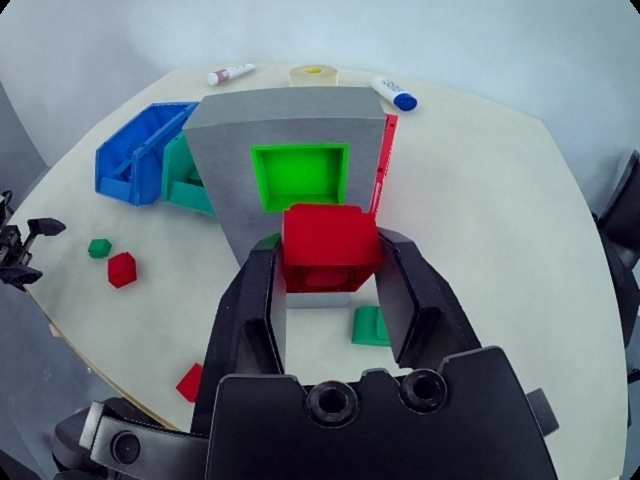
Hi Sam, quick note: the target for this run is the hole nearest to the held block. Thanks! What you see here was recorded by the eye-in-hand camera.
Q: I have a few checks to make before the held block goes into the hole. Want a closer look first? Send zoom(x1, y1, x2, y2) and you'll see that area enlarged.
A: zoom(230, 120, 440, 330)
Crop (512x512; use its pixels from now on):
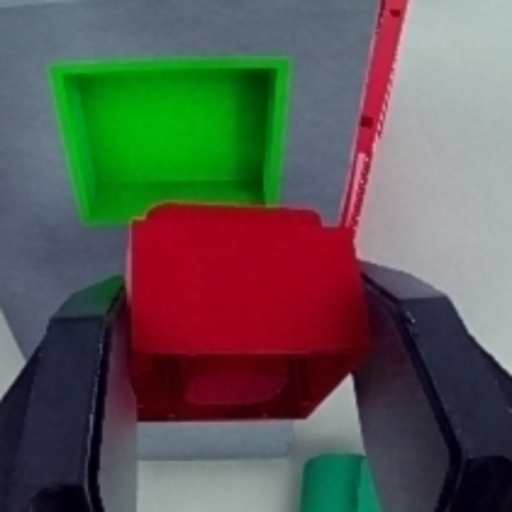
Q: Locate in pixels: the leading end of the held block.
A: [223, 251]
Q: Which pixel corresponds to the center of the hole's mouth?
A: [173, 149]
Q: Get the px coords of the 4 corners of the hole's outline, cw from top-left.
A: [61, 74], [277, 67], [266, 214], [91, 218]
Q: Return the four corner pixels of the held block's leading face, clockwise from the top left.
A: [146, 199], [327, 208], [282, 291], [135, 288]
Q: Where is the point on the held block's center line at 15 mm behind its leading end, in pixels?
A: [230, 338]
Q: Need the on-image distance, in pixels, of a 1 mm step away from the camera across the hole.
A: 4.0
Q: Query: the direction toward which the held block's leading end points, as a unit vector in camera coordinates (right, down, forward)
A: [-0.06, -0.89, 0.46]
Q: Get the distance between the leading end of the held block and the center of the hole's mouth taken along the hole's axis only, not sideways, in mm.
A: 25
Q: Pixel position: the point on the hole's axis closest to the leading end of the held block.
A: [169, 255]
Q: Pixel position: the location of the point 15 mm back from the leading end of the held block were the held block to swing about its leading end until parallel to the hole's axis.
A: [226, 331]
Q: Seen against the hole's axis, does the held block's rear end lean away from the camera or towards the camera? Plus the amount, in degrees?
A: 9° away
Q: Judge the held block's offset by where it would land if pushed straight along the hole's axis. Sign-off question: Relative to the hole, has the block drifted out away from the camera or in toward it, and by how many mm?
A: In toward the camera, 1 mm
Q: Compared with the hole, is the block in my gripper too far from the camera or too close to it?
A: It's too close to the camera.
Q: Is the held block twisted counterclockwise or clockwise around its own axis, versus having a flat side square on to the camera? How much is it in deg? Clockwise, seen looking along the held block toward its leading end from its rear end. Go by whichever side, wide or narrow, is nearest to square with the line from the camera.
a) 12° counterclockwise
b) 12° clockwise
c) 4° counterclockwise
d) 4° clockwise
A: b
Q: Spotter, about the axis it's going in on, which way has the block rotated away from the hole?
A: Clockwise
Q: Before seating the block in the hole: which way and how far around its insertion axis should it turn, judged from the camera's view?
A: counterclockwise 9°
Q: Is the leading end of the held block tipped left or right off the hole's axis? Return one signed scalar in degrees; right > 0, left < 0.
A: -3
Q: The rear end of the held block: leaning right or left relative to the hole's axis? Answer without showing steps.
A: Right
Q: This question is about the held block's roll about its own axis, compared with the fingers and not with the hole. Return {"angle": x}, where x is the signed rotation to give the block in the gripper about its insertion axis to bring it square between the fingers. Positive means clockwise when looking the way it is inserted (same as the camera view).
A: {"angle": -10}
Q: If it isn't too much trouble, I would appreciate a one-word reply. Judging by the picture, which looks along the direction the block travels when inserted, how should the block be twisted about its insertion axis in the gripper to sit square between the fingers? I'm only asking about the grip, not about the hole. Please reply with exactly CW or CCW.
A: CCW
